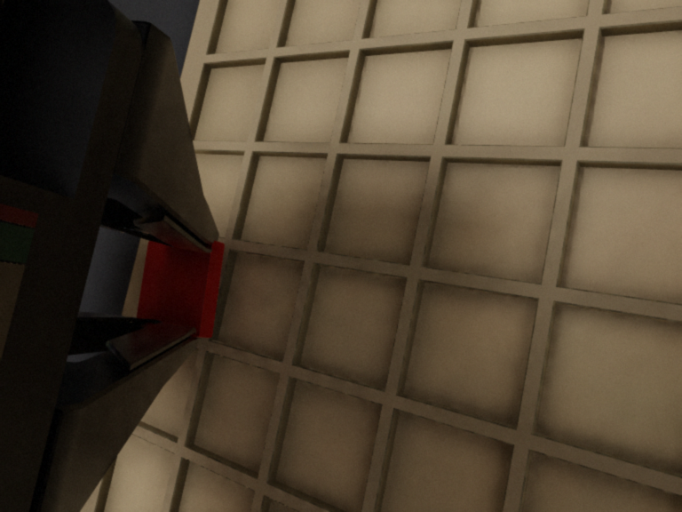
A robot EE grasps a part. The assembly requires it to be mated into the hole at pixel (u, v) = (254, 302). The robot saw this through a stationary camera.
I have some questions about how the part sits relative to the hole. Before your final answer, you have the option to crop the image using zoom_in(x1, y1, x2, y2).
zoom_in(70, 80, 390, 400)
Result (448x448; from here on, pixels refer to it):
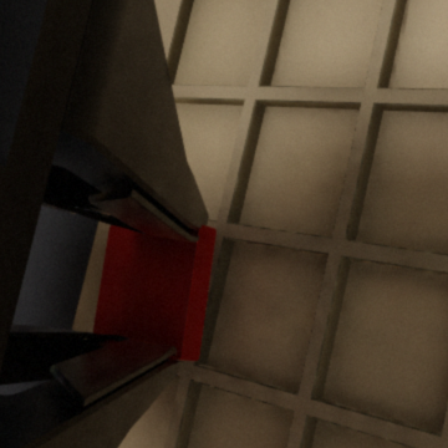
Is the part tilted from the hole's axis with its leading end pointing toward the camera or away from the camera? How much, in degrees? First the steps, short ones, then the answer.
If it were straight, the part would be seen about 47° from end-on
It's seen about 48° from end-on
Its tail end leans 48 - 47 = 1° away from the camera, so its leading end points toward the camera
So: toward, 1°
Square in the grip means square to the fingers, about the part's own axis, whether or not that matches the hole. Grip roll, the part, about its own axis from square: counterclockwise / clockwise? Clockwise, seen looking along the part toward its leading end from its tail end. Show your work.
Across its leading end, its midline runs from (152, 356) to (171, 228)
Square in the fingers, that would run from (147, 355) to (176, 228)
So it's rolled about 7° counterclockwise
So: counterclockwise
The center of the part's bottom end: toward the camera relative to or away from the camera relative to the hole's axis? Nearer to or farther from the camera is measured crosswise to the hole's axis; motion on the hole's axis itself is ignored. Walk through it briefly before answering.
Leading end at (162, 291), hole at (258, 311)
Gap along the axis ≈ 9.7 mm
Pushed straight in, it lands at (197, 297)
Its miss has a component of 62.9 px away from the camera
Scale that way ≈ 3.76 px/mm
Offset = 62.9 / 3.76 = 16.7 mm
So: away
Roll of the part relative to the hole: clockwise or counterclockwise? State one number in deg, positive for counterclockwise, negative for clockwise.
+7
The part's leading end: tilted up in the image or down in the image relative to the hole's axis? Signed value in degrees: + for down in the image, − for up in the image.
-1
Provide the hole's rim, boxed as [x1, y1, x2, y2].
[194, 237, 327, 394]
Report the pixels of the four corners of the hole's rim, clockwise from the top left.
(224, 237), (327, 254), (297, 394), (194, 364)
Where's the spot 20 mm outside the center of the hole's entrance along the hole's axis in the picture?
(185, 298)
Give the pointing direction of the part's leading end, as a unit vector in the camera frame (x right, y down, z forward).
[0.51, 0.18, 0.84]
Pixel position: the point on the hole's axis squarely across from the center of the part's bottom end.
(225, 305)
